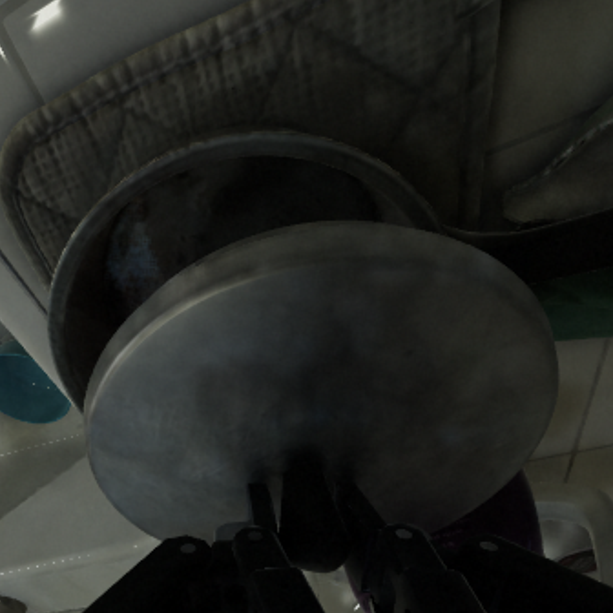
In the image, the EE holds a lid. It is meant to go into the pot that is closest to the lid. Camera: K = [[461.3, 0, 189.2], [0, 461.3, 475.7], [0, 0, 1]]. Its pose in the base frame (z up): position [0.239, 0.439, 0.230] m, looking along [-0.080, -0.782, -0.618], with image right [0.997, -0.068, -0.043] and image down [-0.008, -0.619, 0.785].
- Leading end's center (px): (295, 421)
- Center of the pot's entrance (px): (247, 363)
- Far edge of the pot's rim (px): (262, 475)
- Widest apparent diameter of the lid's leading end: 420 px
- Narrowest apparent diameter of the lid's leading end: 293 px
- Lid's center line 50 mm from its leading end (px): (314, 533)
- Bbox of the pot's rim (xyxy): [63, 153, 447, 475]
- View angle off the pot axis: 38°
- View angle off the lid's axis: 46°
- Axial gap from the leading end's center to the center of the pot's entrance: 31.4 mm
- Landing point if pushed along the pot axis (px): (288, 369)
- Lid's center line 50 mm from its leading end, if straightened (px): (311, 532)
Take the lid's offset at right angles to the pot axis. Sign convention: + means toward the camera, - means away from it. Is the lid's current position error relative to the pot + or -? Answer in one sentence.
The error is -.
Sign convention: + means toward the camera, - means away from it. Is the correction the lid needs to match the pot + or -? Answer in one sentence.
The correction is +.
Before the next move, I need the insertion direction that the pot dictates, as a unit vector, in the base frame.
[0.00, 0.00, -1.00]
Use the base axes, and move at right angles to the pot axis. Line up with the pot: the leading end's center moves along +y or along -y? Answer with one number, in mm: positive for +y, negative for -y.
3.9
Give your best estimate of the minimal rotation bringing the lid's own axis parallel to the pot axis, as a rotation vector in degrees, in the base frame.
[0, -1, 0]
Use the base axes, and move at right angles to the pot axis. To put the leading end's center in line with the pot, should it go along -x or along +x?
-x
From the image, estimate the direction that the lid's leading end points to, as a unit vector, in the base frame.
[-0.02, 0.01, -1.00]
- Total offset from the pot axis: 18.2 mm
